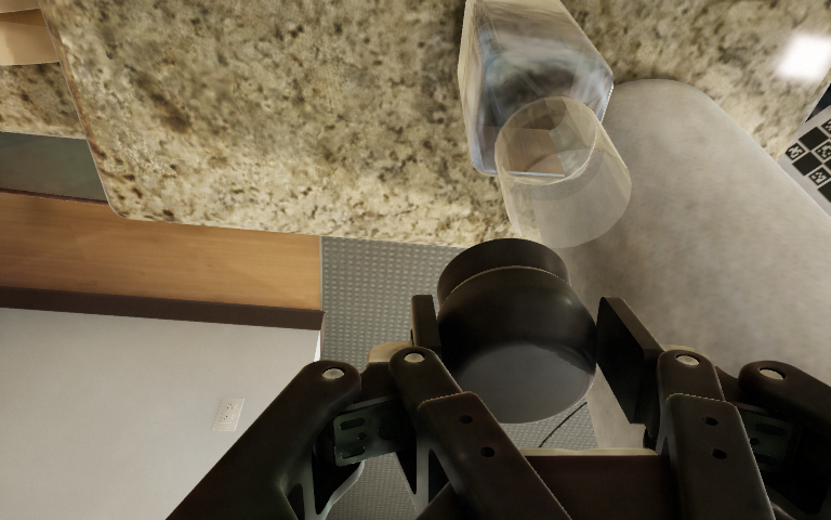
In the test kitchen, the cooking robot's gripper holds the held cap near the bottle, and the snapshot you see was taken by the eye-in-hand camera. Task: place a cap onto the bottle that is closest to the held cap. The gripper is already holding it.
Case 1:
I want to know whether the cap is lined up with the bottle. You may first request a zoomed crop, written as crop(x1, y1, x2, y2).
crop(350, 0, 770, 420)
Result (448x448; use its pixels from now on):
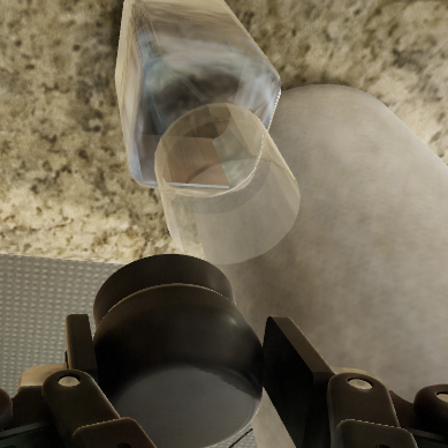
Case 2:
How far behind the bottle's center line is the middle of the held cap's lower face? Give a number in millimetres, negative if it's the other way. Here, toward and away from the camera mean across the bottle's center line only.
16
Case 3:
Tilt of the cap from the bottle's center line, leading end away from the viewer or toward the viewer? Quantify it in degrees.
1° away
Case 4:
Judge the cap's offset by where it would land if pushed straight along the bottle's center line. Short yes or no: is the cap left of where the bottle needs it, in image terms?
Yes
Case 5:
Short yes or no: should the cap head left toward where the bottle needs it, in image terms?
No
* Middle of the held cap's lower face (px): (162,308)
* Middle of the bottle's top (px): (233,216)
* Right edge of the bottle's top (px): (300,197)
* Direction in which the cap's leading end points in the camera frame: [0.00, -0.64, 0.77]
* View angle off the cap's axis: 44°
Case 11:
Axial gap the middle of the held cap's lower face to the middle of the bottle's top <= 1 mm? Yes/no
No
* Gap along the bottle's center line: 19 mm
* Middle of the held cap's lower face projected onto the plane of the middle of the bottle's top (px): (156,272)
